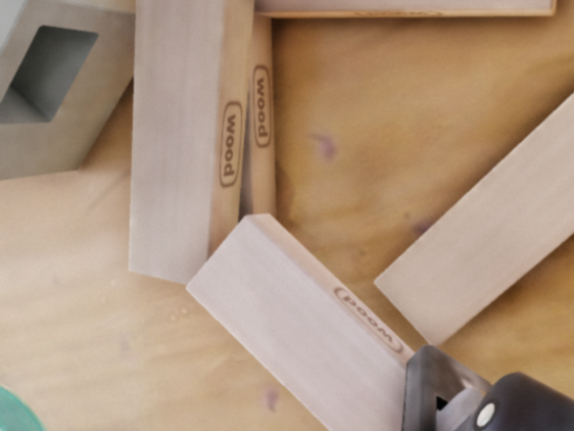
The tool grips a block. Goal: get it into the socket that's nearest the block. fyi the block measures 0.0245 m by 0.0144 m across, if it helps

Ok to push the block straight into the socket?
No. Turn the block 9° anticlockwise, as seen from its rear end. Then push it straight in.
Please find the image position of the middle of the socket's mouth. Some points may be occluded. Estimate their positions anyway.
[46, 77]
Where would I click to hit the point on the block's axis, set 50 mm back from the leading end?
[372, 390]
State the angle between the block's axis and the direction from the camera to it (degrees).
74°
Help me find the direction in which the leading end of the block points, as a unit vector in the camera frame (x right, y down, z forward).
[-0.72, -0.68, 0.08]
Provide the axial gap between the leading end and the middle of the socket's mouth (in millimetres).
64.1 mm
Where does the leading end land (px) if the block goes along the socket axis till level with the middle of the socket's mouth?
[45, 79]
